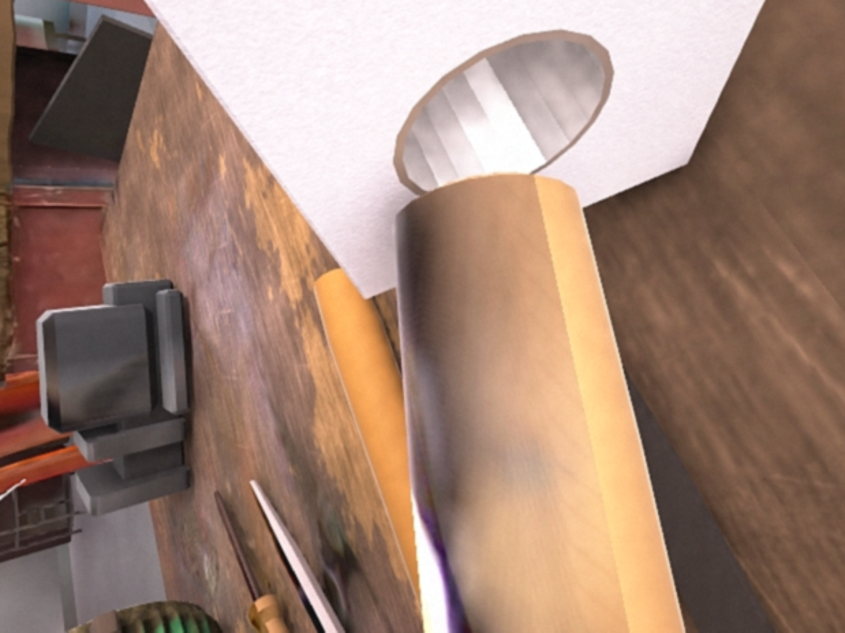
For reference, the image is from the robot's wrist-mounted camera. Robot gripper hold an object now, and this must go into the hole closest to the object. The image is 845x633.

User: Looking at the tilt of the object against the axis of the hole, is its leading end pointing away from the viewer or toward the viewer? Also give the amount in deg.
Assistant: toward, 1°
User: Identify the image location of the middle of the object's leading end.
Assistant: (483, 204)
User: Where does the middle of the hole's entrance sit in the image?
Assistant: (505, 128)
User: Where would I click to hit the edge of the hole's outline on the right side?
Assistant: (604, 73)
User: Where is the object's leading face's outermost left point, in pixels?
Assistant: (408, 223)
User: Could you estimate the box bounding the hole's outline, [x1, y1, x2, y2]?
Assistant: [402, 39, 604, 195]
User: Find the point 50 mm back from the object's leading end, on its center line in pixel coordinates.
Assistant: (529, 491)
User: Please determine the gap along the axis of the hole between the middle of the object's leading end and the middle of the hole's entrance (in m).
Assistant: 0.0105 m
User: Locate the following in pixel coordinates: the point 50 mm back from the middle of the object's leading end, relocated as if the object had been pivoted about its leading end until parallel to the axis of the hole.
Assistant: (615, 467)
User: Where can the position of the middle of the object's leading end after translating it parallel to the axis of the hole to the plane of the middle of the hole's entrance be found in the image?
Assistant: (462, 162)
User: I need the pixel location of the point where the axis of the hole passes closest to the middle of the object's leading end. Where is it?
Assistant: (529, 170)
